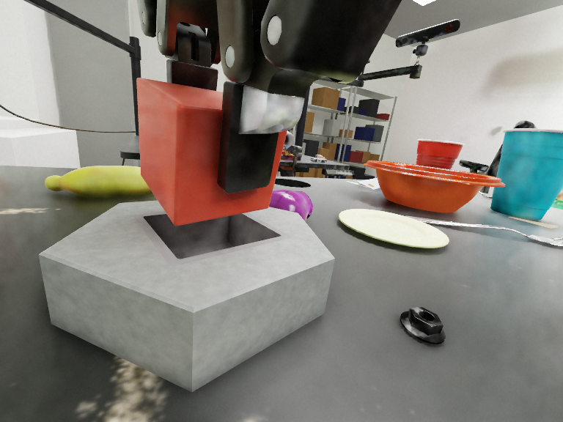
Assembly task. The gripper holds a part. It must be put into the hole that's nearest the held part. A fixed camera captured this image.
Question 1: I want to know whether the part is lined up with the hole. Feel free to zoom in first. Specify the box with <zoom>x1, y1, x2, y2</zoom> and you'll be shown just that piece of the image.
<zoom>100, 50, 350, 300</zoom>
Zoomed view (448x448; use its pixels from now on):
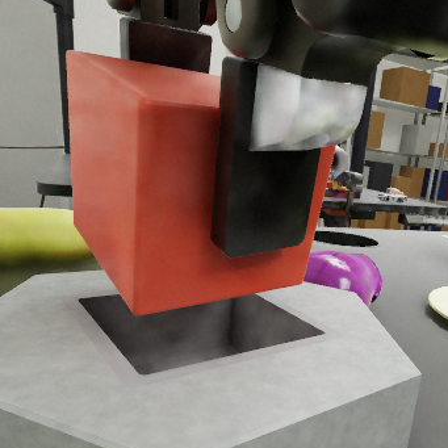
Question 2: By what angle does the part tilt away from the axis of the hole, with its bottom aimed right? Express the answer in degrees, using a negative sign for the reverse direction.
-3
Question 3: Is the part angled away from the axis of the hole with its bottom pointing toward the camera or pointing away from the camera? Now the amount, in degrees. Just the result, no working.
away, 14°
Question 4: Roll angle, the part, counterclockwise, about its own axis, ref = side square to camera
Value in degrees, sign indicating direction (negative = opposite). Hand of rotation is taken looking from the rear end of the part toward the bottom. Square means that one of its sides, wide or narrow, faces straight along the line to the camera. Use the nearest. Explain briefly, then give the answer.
Across its bottom, its midline runs from (99, 266) to (259, 248)
Square to the camera, that would run from (97, 246) to (271, 265)
So it's rolled about 27° counterclockwise
=> 27
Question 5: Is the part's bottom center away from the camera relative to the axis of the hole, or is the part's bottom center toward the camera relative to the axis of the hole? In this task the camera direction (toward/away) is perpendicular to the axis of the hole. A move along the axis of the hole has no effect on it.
away
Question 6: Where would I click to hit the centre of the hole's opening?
(200, 315)
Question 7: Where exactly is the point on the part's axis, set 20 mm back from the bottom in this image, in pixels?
(195, 187)
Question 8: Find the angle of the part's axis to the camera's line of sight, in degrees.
63°
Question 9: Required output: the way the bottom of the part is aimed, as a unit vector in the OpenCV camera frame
[-0.23, 0.85, 0.47]
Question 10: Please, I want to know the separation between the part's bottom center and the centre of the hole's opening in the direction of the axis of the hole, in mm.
13.8 mm
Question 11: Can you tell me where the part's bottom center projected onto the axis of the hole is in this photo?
(202, 266)
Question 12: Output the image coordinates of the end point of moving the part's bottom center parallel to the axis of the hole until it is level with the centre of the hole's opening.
(187, 303)
